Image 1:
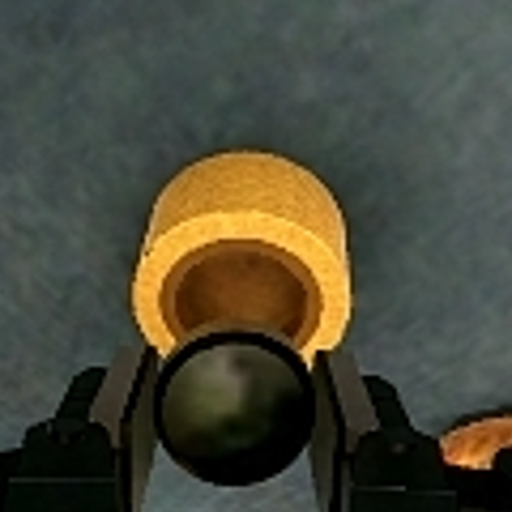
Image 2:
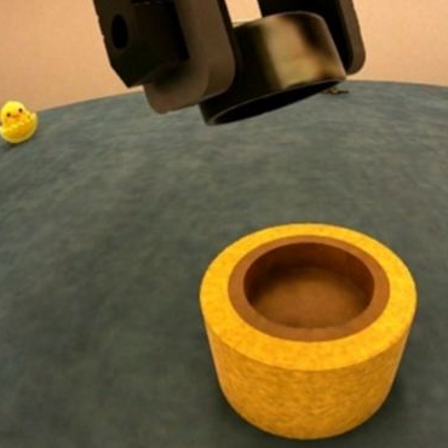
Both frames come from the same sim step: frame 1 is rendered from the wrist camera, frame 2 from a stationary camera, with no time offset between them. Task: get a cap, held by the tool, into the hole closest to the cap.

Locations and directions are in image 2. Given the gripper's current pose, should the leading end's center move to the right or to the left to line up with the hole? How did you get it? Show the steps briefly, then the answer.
Leading end at (277,104), hole at (308,280)
Gap along the axis ≈ 40.3 mm
Pushed straight in, it lands at (283,263)
Its miss has a component of 25.6 px to the left
Scale that way ≈ 4.05 px/mm
Offset = 25.6 / 4.05 = 6.3 mm
Final answer: Right

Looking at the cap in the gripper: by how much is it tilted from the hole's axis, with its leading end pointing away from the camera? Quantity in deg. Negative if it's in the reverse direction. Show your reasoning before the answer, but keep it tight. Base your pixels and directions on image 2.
If it were straight, the cap would be seen about 76° from end-on
It's seen about 96° from end-on
Its tail end leans 96 - 76 = 20° further from the camera, so its leading end points nearer to the camera
Final answer: -20

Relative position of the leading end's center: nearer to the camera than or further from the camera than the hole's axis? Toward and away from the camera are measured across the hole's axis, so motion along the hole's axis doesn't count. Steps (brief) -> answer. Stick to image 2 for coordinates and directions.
Image 2: leading end at (277,104), hole at (308,280)
Image 1: leading end at (234,391), hole at (240,306)
Let g be the gap along the axis, d the offset away from image 2's camera, and s the offset to the right in image 2
s ≈ -6.3 mm
In image 2 it looks 34.9 mm out along the axis: 0.77 g + 0.64 d + 0.03 s = 34.9
In image 1 it looks 16.6 mm out along the axis: 0.59 g - 0.56 d + 0.58 s = 16.6
Solving: g = 40.3 mm, d = 6.3 mm
Final answer: Further

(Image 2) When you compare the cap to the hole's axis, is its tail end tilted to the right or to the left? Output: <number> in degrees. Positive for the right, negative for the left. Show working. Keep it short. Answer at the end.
Leading end at (277,104)
10 mm back along its center line: (259,60)
If it were straight, that would be at (275,56)
The difference has a component of 16.6 px to the left
At about 5.09 px/mm, that's 16.6 / 5.09 = 3.3 mm
Its tail end leans asin(3.3 / 10) = 19° that way, so its leading end points to the right
Final answer: -19
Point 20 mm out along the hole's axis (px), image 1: (236,360)
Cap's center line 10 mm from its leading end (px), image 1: (233,405)
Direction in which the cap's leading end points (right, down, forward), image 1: [0.02, -0.01, 1.00]
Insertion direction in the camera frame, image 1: [0.06, -0.46, 0.88]
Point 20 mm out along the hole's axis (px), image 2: (310,206)
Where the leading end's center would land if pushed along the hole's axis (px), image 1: (245,275)

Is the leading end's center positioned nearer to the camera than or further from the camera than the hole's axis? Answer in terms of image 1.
Nearer

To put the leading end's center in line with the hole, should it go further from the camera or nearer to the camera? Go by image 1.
Further

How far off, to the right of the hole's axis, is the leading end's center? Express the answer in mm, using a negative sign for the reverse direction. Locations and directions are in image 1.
0.3
